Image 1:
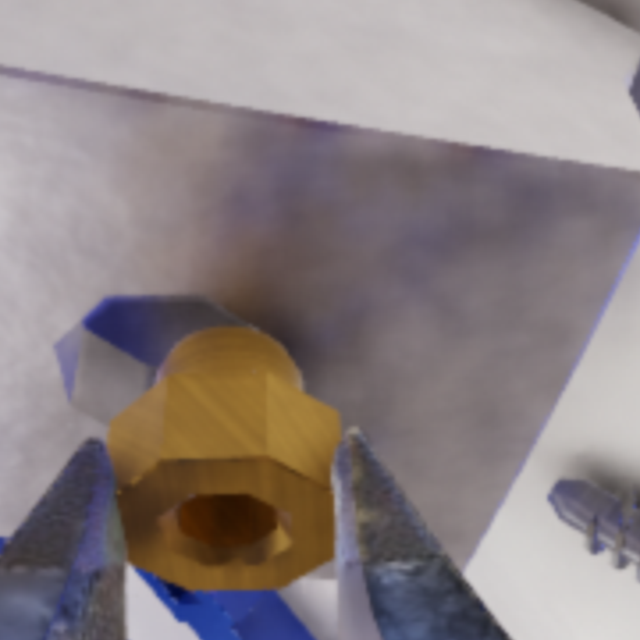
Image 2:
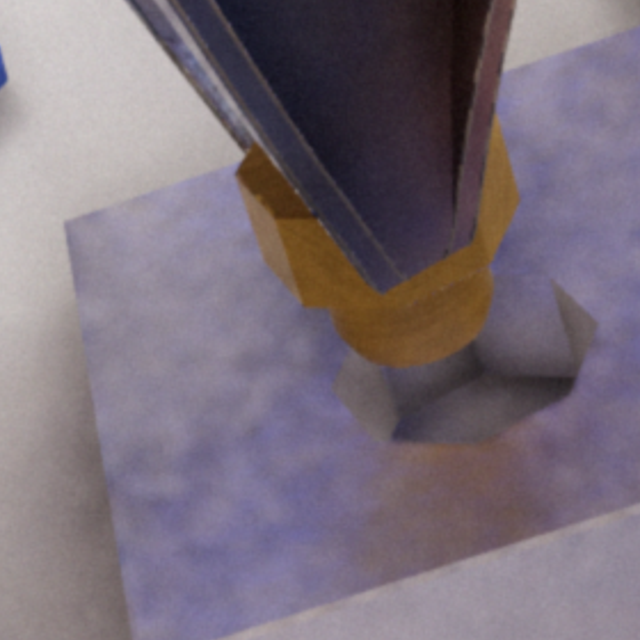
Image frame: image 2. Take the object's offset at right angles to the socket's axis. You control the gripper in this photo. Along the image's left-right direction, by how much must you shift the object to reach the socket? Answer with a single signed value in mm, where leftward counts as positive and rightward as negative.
-3.0 mm
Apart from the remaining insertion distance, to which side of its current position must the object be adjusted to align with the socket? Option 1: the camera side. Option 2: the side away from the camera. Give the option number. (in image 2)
1
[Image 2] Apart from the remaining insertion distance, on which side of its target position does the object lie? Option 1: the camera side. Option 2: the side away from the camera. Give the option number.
2
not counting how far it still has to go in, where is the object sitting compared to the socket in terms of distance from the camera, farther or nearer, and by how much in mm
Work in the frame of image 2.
farther, 6.5 mm
